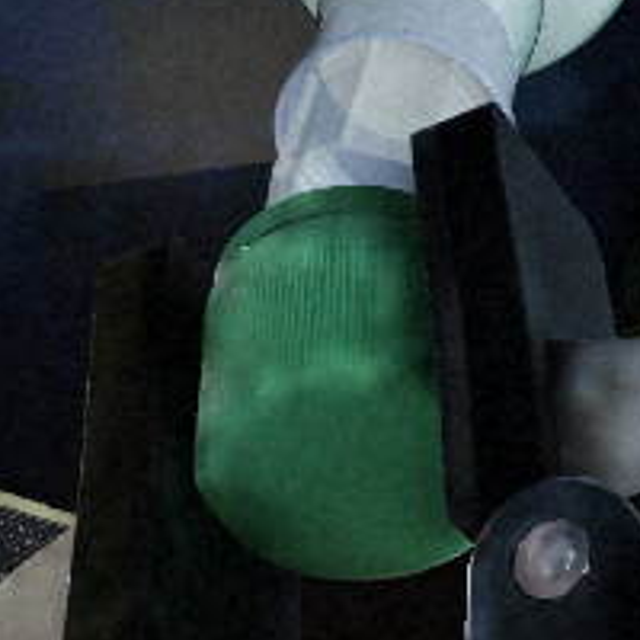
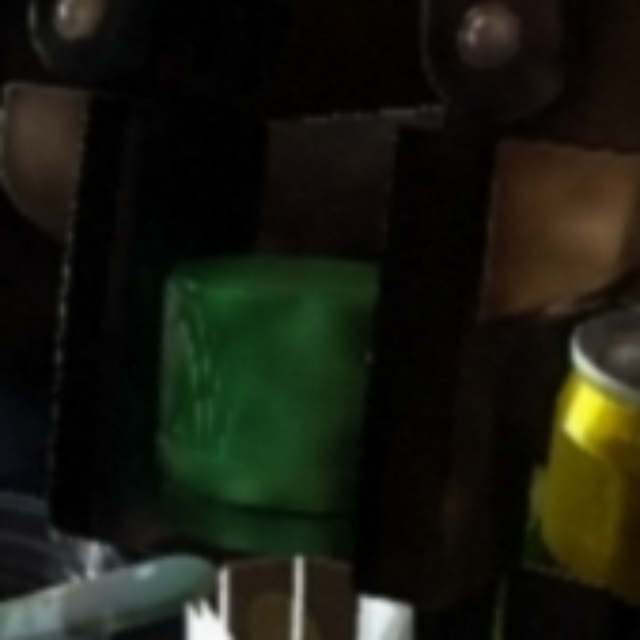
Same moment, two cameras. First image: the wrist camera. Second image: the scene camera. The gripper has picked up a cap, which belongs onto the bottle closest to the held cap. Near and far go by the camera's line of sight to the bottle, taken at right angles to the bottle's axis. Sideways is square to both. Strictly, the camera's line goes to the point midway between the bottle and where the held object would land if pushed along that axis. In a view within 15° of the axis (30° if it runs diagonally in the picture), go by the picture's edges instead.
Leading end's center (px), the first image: [357, 292]
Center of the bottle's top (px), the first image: [367, 229]
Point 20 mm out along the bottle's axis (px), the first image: [327, 377]
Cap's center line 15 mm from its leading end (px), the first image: [356, 425]
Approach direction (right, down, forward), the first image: [0.17, -0.50, 0.85]
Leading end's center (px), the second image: [300, 513]
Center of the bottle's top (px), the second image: [300, 606]
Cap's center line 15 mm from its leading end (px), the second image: [305, 344]
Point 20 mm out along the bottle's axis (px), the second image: [311, 401]
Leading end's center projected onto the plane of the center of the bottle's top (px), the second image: [296, 603]
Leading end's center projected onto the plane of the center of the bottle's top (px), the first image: [374, 228]

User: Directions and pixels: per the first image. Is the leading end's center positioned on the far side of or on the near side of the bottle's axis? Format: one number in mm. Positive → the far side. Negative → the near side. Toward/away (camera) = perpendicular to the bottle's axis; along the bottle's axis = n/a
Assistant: -0.2

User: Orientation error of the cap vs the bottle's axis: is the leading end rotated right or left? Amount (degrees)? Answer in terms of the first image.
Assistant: 10.3° left

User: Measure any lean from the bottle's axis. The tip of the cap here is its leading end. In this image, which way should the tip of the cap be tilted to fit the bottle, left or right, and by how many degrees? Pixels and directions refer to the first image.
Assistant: Right, 10.3 degrees

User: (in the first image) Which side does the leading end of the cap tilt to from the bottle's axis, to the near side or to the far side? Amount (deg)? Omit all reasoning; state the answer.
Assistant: 2.4° to the near side

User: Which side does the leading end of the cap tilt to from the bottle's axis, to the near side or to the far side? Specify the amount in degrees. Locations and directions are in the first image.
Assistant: 2.4° to the near side

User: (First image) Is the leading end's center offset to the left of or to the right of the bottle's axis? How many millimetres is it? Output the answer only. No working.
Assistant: 0.6 mm right
